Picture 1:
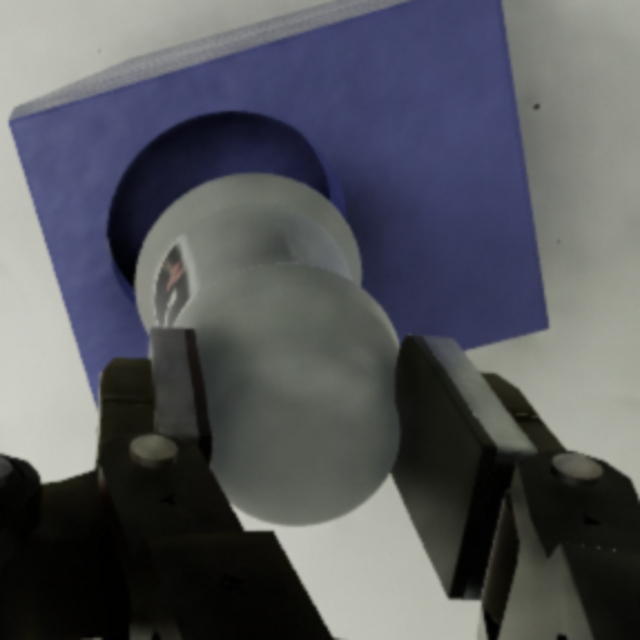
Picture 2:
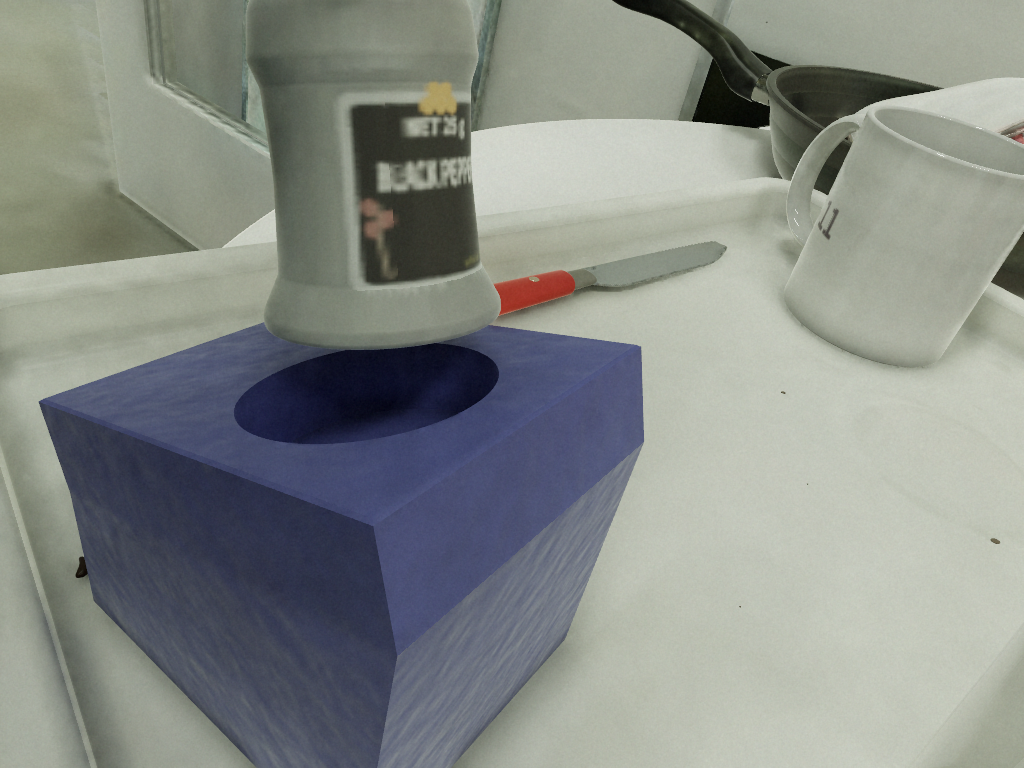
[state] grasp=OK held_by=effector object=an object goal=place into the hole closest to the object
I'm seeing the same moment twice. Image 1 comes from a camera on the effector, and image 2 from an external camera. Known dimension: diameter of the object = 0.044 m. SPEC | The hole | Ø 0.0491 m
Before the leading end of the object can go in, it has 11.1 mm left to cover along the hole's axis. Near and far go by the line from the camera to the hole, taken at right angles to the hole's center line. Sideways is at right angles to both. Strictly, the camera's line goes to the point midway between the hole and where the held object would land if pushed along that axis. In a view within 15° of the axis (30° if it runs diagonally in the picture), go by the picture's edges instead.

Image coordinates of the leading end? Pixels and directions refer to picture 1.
x=246, y=280
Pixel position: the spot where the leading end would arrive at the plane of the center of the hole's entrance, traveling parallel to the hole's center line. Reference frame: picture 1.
x=238, y=265
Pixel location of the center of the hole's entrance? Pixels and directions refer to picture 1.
x=226, y=232
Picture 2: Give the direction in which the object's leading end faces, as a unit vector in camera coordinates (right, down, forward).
[0.02, 0.94, 0.34]
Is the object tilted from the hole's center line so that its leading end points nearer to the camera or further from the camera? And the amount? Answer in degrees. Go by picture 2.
nearer, 1°
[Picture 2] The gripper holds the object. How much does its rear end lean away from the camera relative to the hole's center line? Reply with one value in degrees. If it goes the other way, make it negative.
1
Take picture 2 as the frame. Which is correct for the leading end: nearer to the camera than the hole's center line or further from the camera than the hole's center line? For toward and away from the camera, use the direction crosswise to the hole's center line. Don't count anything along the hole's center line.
further
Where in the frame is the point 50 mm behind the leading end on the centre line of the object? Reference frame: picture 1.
x=282, y=389
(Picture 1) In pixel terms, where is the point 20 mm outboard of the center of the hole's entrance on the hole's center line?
x=239, y=257
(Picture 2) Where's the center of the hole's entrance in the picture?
x=369, y=385
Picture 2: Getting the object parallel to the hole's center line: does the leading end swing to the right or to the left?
right
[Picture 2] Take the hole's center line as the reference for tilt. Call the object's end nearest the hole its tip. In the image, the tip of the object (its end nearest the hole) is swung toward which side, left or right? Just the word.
left
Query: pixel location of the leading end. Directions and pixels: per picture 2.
x=385, y=317
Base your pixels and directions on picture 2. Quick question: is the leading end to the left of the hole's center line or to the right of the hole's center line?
right
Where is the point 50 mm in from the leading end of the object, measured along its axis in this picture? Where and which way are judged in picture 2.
x=362, y=29
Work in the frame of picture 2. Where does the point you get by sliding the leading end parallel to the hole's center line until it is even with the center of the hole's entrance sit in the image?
x=394, y=371
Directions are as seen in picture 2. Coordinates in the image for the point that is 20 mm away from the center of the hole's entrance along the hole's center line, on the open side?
x=351, y=282
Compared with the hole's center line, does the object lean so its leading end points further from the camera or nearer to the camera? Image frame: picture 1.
nearer
